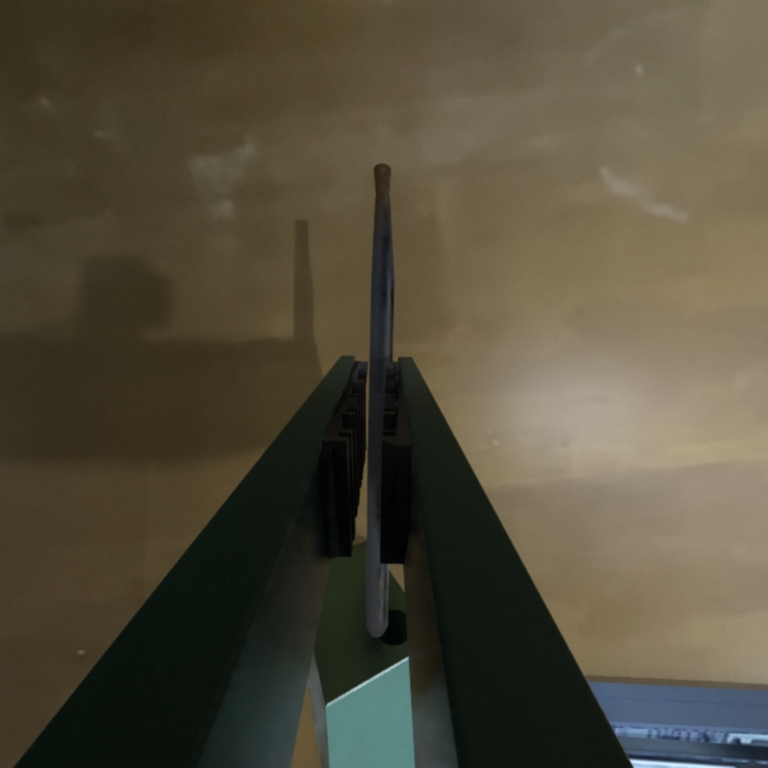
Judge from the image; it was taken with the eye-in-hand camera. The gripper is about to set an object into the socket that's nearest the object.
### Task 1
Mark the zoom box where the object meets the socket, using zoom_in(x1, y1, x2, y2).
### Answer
zoom_in(280, 530, 430, 680)
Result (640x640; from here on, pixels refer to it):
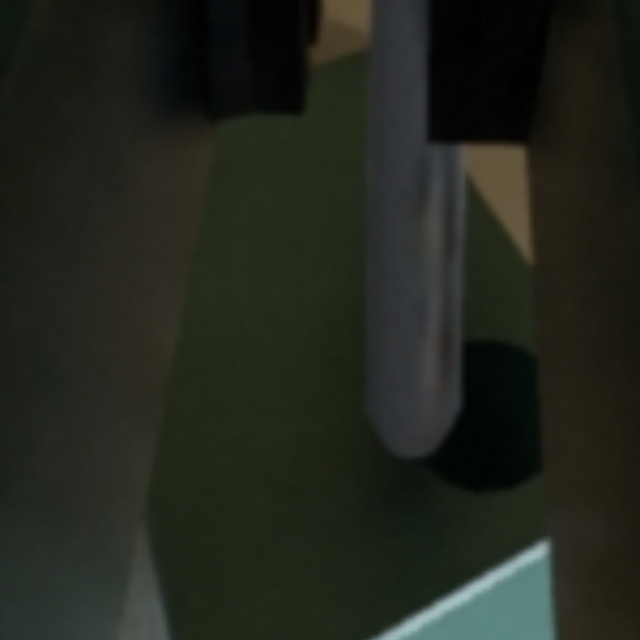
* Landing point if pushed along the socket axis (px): (413, 446)
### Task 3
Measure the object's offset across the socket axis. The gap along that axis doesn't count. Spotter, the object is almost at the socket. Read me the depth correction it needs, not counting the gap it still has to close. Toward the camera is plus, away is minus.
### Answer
-2 mm
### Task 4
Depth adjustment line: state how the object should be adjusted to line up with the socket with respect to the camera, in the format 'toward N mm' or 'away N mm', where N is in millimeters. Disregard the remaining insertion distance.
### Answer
away 2 mm
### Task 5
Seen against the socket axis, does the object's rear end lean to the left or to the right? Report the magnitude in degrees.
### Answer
Right, 3°
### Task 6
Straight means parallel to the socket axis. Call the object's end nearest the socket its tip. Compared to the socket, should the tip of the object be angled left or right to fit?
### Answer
Right.
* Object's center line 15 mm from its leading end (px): (414, 240)
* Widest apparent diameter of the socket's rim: 162 px
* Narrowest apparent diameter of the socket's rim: 152 px
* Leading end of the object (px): (412, 425)
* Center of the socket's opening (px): (486, 410)
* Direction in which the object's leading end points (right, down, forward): [-0.01, 1.00, 0.07]
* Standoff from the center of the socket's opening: 0.002 m
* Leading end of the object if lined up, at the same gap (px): (485, 389)
